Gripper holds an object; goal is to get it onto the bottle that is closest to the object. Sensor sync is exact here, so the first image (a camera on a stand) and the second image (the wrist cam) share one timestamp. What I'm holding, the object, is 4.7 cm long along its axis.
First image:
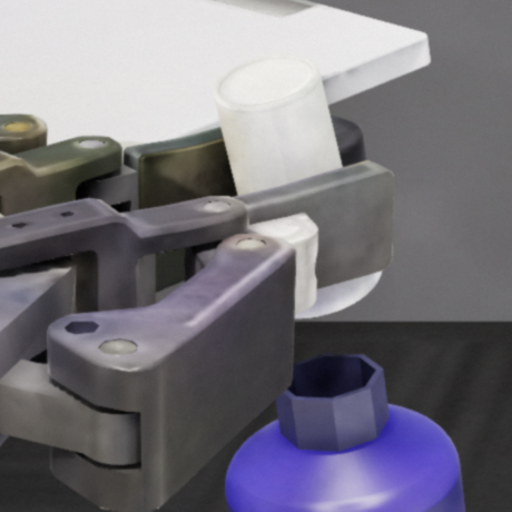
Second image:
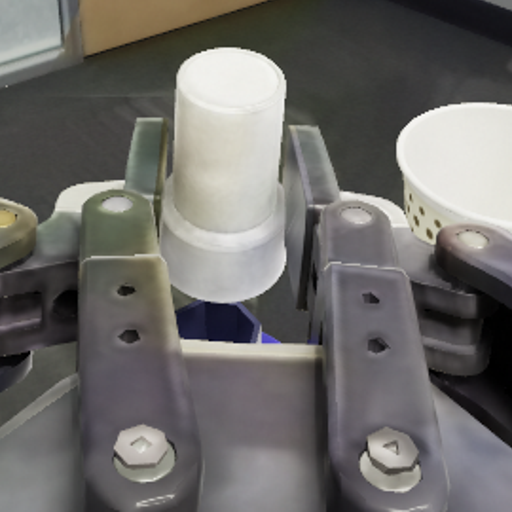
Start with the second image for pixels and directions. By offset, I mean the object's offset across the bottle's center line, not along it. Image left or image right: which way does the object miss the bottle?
Image right
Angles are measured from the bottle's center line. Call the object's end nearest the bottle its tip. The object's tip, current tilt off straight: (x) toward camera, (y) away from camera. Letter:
y
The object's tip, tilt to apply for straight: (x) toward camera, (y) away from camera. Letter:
x
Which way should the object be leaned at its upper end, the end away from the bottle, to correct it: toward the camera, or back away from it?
Back away from it
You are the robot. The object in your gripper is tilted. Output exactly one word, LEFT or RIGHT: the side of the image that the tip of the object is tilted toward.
LEFT
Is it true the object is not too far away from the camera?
Yes
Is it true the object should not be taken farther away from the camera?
No
